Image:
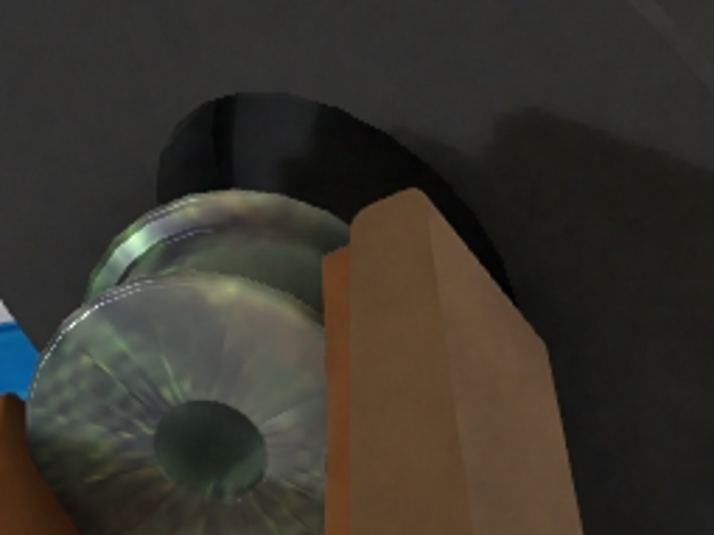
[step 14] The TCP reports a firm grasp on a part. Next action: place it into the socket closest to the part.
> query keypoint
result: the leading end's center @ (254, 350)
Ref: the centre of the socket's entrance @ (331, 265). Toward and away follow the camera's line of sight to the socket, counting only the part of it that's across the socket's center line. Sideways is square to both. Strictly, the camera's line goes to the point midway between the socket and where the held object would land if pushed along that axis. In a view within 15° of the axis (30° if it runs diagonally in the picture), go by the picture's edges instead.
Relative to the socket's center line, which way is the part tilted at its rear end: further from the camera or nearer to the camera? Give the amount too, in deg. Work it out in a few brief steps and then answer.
If it were straight, the part would be seen about 55° from end-on
It's seen about 33° from end-on
Its rear end leans 55 - 33 = 22° nearer to the camera, so its leading end points further from the camera
Answer: nearer, 22°
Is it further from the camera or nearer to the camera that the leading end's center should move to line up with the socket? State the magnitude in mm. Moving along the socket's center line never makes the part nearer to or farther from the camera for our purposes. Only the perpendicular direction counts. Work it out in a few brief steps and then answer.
Leading end at (254, 350), socket at (331, 265)
Gap along the axis ≈ 8.8 mm
Pushed straight in, it lands at (331, 257)
Its miss has a component of 6.7 px nearer to the camera
Scale that way ≈ 10.31 px/mm
Offset = 6.7 / 10.31 = 0.6 mm
Answer: further, 0.6 mm
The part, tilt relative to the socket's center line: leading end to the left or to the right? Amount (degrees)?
left, 8°
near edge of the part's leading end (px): (346, 220)
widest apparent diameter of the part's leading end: 359 px
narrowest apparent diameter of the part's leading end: 303 px
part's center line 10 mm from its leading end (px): (213, 443)
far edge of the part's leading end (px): (169, 470)
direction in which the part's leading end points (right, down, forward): [0.18, -0.40, 0.90]
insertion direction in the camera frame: [0.49, -0.56, 0.66]
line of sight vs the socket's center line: 52°
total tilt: 24°
